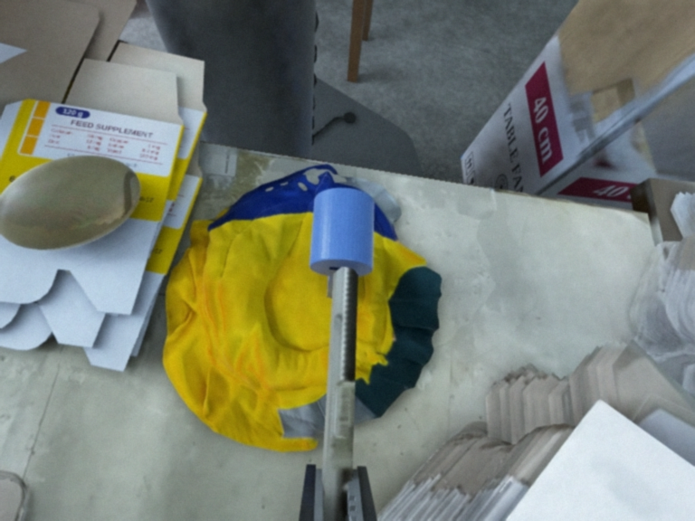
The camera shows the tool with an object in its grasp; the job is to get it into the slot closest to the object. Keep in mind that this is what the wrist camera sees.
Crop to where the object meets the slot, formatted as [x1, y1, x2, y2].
[290, 230, 400, 340]
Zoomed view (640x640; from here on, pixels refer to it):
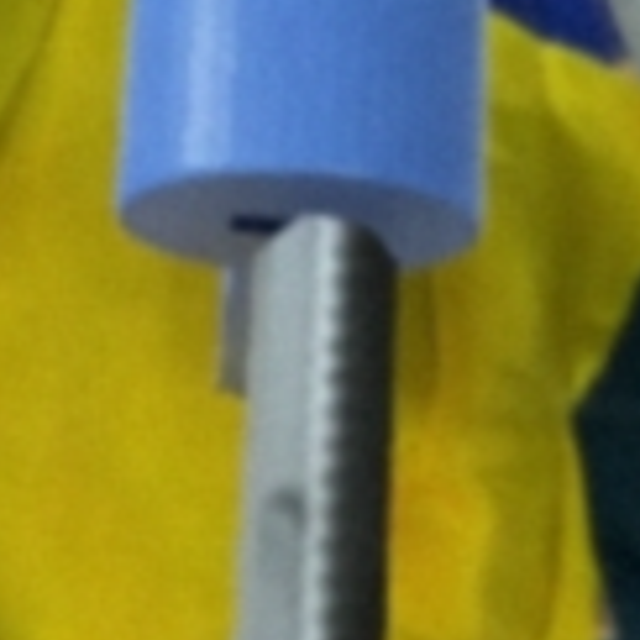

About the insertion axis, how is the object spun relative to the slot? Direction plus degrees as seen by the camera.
CW 15°

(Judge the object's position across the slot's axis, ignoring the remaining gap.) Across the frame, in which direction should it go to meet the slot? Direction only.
left

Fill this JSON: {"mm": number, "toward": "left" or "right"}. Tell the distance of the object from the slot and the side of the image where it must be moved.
{"mm": 2.3, "toward": "left"}

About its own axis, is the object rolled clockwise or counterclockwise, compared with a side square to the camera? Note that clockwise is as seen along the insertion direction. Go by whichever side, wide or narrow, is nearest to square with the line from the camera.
clockwise

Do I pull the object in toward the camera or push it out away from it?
Push it out away from the camera, 7.9 mm.

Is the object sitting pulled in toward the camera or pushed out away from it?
Pulled in toward the camera, 7.9 mm.

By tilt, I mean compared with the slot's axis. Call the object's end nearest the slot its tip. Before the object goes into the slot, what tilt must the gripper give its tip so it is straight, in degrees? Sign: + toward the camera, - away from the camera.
+5°

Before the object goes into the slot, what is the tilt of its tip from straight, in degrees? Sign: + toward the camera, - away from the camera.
-5°

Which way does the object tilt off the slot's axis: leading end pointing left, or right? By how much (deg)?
0°

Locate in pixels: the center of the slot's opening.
(298, 228)

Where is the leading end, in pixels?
(327, 227)

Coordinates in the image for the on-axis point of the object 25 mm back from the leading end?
(314, 545)

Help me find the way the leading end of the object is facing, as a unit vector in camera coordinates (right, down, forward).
[0.04, -0.92, 0.40]

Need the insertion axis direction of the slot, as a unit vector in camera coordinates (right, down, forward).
[0.04, -0.95, 0.31]

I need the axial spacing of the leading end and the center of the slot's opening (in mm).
2.2 mm

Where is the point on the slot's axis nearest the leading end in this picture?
(297, 254)

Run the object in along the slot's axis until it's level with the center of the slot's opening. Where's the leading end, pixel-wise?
(329, 200)
